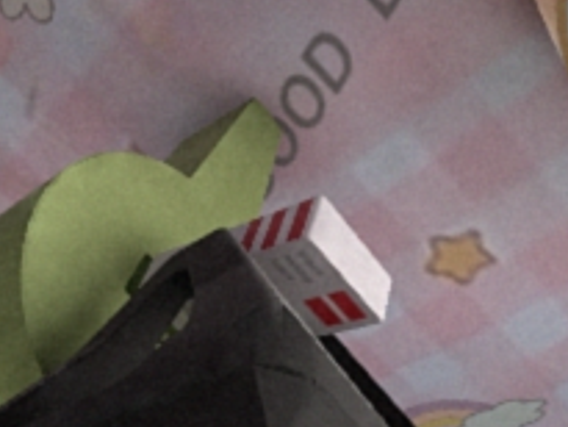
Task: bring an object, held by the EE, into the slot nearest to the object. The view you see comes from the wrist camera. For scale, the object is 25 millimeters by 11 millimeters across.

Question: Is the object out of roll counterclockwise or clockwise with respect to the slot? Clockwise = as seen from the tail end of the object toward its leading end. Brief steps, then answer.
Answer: Across its leading end, its midline runs from (144, 272) to (217, 340)
Matched to the slot, that would run from (146, 268) to (215, 344)
So it's rolled about 5° counterclockwise
=> counterclockwise
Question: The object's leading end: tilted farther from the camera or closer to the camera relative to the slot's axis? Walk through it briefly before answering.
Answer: Leading end at (182, 308)
30 mm back along its center line: (286, 279)
If it were straight, that would be at (289, 263)
The difference has a component of 7.7 px closer to the camera
At about 2.64 px/mm, that's 7.7 / 2.64 = 2.9 mm
Its tail end leans asin(2.9 / 30) = 6° that way, so its leading end points farther from the camera
=> farther
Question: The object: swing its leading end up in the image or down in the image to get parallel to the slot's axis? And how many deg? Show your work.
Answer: Leading end at (182, 308)
30 mm back along its center line: (286, 279)
If it were straight, that would be at (289, 263)
The difference has a component of 14.0 px down in the image
At about 5.09 px/mm, that's 14.0 / 5.09 = 2.8 mm
Its tail end leans asin(2.8 / 30) = 5° that way, so its leading end points up in the image
=> down, 5 degrees
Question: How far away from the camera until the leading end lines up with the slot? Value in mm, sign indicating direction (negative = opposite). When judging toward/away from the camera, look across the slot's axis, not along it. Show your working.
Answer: Leading end at (182, 308), slot at (174, 311)
Gap along the axis ≈ 2.8 mm
Pushed straight in, it lands at (173, 311)
Its miss has a component of 1.1 px closer to the camera
Scale that way ≈ 2.92 px/mm
Offset = 1.1 / 2.92 = 0.4 mm
=> +0.4
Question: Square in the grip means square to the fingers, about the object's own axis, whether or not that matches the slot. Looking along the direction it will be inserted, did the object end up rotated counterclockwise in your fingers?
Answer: Yes
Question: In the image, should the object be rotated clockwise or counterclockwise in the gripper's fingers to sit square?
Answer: clockwise
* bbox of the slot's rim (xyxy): [123, 251, 219, 370]
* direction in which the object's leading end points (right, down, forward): [-0.73, 0.33, 0.60]
